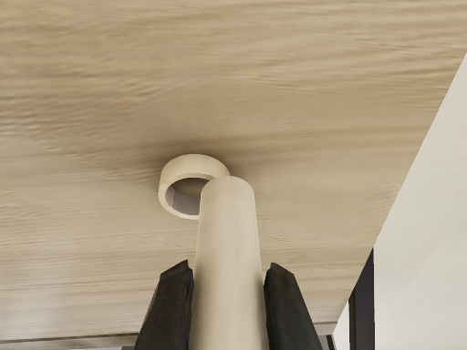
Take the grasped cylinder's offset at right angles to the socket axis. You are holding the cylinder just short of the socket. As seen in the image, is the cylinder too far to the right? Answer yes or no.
Yes

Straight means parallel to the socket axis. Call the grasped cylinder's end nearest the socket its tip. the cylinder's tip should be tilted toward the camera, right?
yes

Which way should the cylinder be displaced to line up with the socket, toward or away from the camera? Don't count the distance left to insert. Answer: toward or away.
away
